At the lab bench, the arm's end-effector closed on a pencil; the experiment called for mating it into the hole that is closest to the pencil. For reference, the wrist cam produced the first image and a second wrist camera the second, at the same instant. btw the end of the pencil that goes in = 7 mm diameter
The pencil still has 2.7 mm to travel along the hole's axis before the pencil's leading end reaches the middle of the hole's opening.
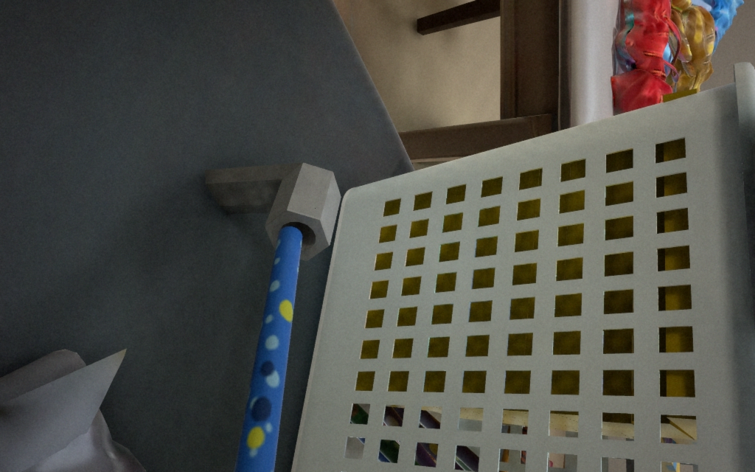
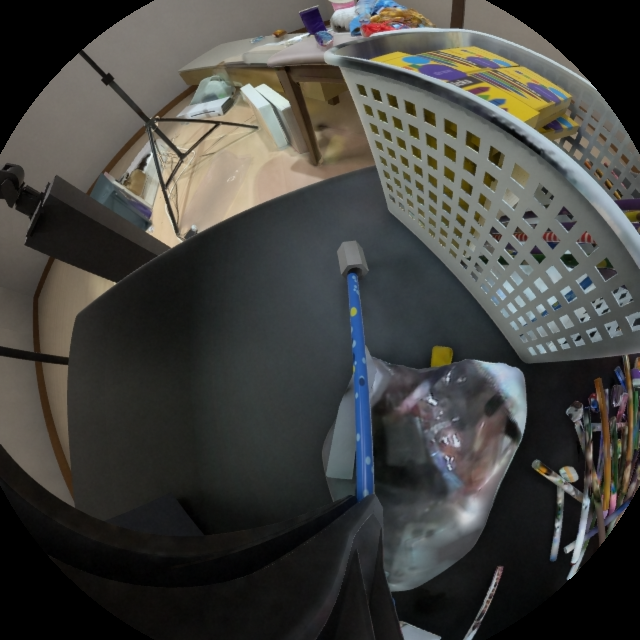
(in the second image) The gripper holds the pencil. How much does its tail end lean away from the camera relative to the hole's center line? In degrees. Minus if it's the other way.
-9
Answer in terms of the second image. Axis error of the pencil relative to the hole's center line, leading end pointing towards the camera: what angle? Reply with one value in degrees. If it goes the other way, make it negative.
-9
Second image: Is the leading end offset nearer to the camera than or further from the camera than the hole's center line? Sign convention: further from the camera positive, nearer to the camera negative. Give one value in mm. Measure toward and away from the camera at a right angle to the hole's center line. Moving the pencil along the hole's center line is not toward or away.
0.5
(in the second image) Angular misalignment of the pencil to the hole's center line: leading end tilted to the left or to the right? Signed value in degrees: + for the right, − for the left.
4
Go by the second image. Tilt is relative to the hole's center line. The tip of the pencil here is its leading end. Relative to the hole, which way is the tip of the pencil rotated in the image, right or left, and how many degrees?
Right, 4 degrees
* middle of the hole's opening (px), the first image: (297, 236)
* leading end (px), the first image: (290, 236)
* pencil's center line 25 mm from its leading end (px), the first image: (281, 290)
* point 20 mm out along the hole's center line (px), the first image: (282, 284)
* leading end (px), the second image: (352, 276)
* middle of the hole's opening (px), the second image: (355, 272)
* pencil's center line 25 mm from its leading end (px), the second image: (354, 302)
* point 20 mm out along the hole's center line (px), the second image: (359, 295)
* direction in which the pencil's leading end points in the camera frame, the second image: [0.03, -0.75, 0.66]
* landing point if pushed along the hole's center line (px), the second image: (351, 274)
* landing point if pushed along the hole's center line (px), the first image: (292, 230)
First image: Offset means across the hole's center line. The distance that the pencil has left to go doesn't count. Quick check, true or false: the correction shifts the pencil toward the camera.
False
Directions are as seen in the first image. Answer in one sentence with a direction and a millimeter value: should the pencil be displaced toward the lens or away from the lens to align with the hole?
It should be displaced 1.6 mm away from the lens.
